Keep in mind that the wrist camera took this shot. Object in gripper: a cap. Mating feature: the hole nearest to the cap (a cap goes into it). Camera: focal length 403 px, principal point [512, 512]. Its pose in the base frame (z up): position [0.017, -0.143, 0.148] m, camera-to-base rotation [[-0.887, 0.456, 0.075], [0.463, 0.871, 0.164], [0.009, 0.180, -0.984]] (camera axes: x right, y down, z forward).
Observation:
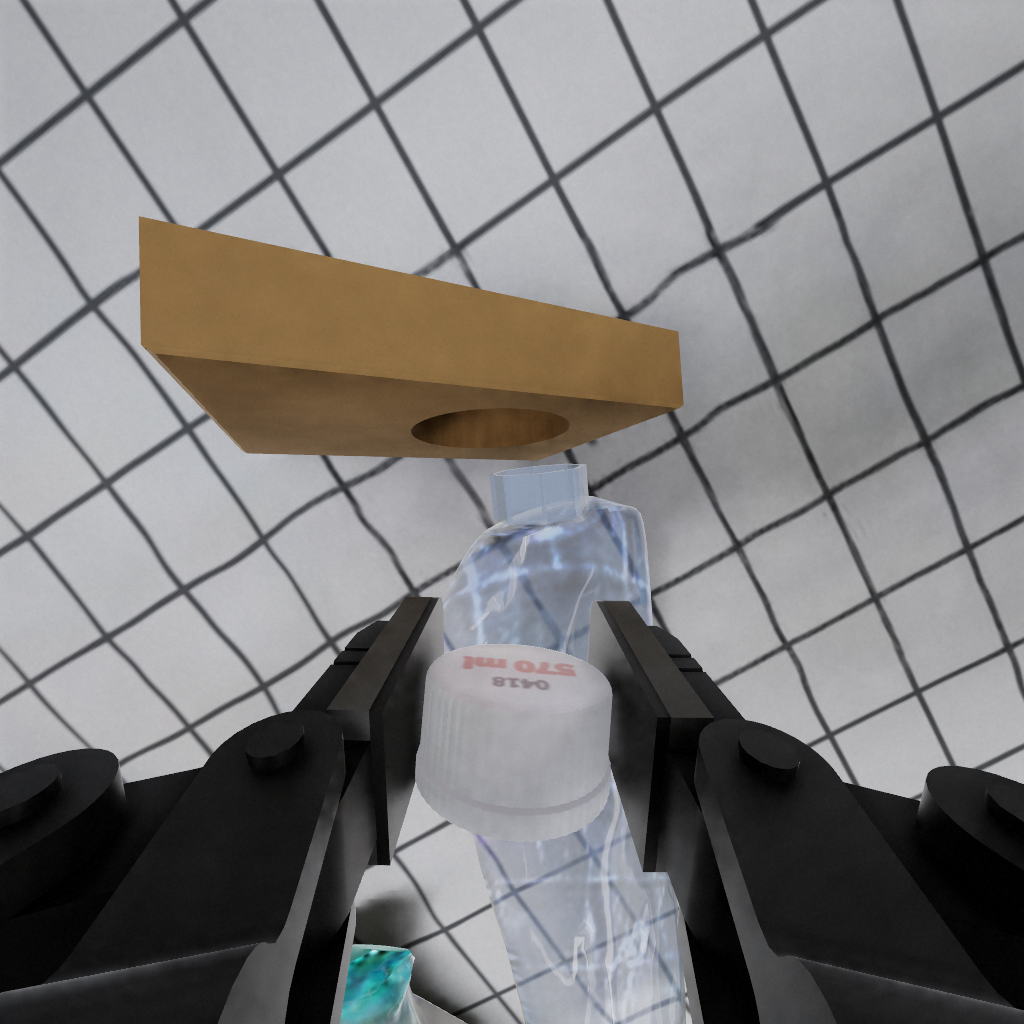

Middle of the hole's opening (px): [491, 431]
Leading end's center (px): [519, 669]
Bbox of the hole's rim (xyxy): [411, 408, 569, 448]
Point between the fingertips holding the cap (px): [516, 657]
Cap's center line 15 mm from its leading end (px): [512, 758]
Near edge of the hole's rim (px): [488, 408]
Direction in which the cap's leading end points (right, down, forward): [0.08, -1.00, 0.03]
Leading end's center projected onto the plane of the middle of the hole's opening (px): [505, 414]
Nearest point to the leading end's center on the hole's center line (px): [502, 648]

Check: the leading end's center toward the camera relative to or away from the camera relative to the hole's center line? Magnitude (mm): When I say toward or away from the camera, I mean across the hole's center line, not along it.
Toward, 12.3 mm

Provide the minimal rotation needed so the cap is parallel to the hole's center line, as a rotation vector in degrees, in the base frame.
[0, -2, 8]

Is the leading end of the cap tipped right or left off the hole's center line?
Right

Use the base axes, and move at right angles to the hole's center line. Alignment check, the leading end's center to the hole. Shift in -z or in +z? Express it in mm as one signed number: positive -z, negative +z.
11.9

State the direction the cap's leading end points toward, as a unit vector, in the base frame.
[-0.52, -0.83, -0.21]

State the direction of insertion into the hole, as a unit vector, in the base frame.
[-0.40, -0.89, -0.22]
